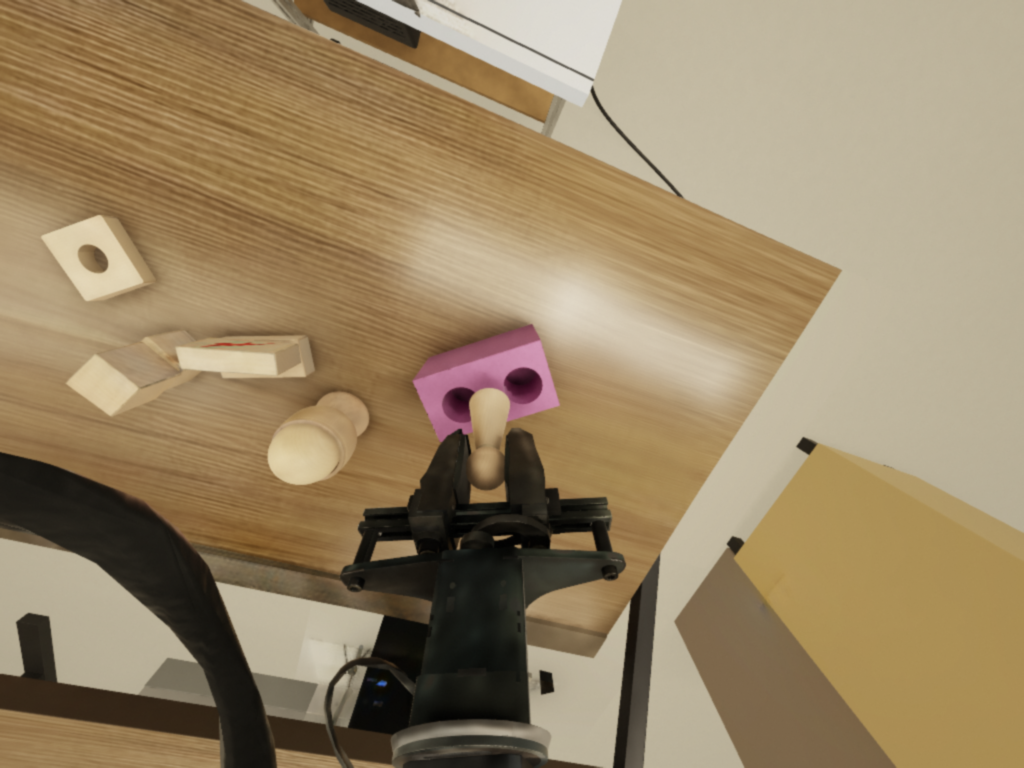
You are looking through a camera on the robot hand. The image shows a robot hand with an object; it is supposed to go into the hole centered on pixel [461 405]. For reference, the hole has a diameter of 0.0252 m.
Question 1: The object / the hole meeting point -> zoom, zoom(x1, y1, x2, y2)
zoom(350, 310, 570, 530)
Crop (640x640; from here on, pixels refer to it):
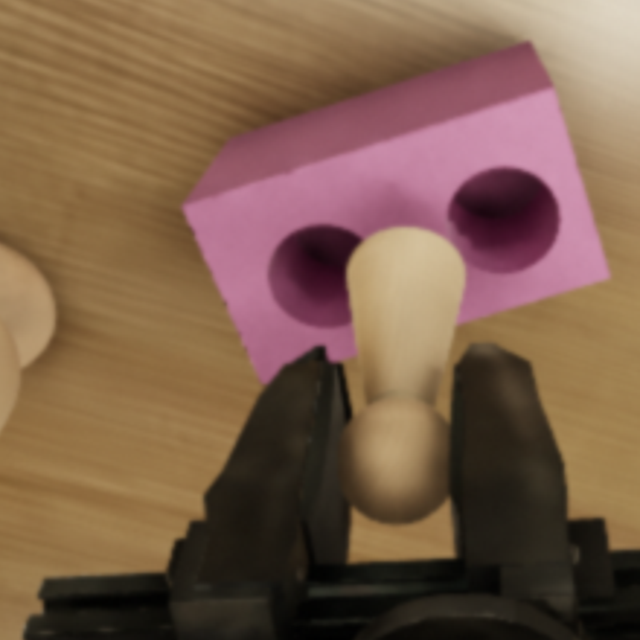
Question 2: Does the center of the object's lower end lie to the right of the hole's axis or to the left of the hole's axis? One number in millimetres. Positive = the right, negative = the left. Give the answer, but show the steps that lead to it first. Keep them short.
Leading end at (406,275), hole at (324,277)
Gap along the axis ≈ 16.9 mm
Pushed straight in, it lands at (408,244)
Its miss has a component of 77.3 px to the right
Scale that way ≈ 4.52 px/mm
Offset = 77.3 / 4.52 = 17.1 mm
=> 17.1
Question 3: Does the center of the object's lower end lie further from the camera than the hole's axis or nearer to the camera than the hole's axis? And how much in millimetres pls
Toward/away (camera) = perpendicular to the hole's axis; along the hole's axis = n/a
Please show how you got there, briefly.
Leading end at (406,275), hole at (324,277)
Gap along the axis ≈ 16.9 mm
Pushed straight in, it lands at (408,244)
Its miss has a component of 45.5 px nearer to the camera
Scale that way ≈ 4.15 px/mm
Offset = 45.5 / 4.15 = 11.0 mm
=> 11.0 mm nearer
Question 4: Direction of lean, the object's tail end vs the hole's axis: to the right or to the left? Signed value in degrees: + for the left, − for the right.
-2
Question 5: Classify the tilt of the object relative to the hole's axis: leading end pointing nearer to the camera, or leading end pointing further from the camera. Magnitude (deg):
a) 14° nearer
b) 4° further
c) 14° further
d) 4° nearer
a
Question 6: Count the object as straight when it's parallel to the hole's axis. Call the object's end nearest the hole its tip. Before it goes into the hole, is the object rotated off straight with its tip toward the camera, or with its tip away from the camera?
It's rotated with its tip toward the camera.
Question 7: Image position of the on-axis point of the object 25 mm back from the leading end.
(402,357)
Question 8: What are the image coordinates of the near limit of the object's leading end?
(416,227)
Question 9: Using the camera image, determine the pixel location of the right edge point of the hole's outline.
(380,286)
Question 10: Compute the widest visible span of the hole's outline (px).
114
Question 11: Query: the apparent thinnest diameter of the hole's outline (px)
102
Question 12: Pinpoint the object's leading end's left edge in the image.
(347,267)
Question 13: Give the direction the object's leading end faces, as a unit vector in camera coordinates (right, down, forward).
[-0.03, -0.56, 0.83]
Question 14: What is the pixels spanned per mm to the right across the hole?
4.5
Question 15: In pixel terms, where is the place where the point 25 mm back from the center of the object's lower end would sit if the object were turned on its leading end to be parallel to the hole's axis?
(402,329)
